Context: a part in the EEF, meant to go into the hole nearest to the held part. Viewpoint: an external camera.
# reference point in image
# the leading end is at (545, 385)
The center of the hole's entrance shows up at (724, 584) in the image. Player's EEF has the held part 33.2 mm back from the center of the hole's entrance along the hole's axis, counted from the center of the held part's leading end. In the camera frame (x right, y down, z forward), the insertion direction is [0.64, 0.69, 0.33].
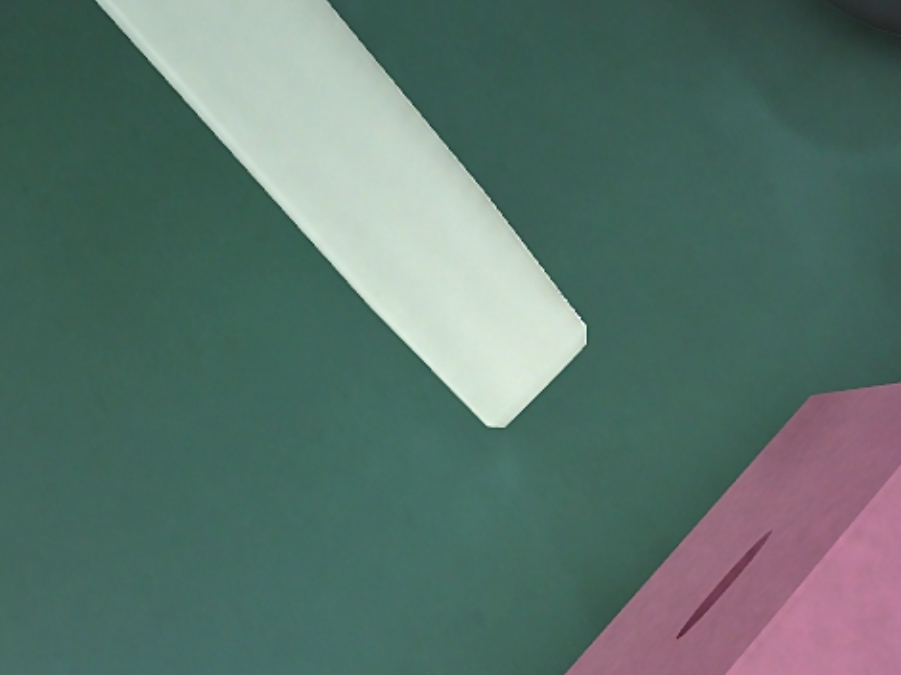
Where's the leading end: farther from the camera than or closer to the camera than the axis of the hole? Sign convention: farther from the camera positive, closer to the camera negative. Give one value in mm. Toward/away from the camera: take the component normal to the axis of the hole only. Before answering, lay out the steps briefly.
Leading end at (545, 385), hole at (724, 584)
Gap along the axis ≈ 33.2 mm
Pushed straight in, it lands at (732, 582)
Its miss has a component of 4.1 px closer to the camera
Scale that way ≈ 2.93 px/mm
Offset = 4.1 / 2.93 = 1.4 mm
Answer: -1.4
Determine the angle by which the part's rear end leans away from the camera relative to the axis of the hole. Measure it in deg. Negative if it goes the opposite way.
-8
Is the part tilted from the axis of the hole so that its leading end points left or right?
left
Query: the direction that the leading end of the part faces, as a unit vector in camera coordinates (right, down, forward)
[0.57, 0.68, 0.46]
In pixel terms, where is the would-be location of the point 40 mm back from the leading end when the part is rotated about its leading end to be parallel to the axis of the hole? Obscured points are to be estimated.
(282, 105)
